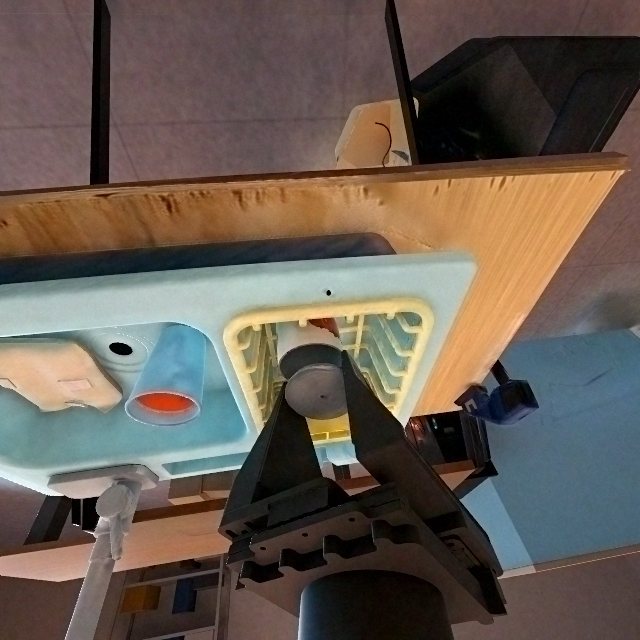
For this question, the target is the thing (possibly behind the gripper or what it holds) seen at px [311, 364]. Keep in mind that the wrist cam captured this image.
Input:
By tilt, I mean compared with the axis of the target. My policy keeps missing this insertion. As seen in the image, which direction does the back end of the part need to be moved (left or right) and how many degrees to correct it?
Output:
Right, 7 degrees
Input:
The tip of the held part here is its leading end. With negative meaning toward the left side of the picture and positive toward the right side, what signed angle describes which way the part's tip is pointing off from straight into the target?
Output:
+7°
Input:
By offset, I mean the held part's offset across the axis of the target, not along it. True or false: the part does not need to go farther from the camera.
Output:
True
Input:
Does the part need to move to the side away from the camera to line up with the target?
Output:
No
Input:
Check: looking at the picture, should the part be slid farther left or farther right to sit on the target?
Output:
Farther left
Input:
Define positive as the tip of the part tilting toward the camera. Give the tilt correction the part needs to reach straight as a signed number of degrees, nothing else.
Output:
13
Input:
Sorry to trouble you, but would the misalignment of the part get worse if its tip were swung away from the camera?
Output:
Yes
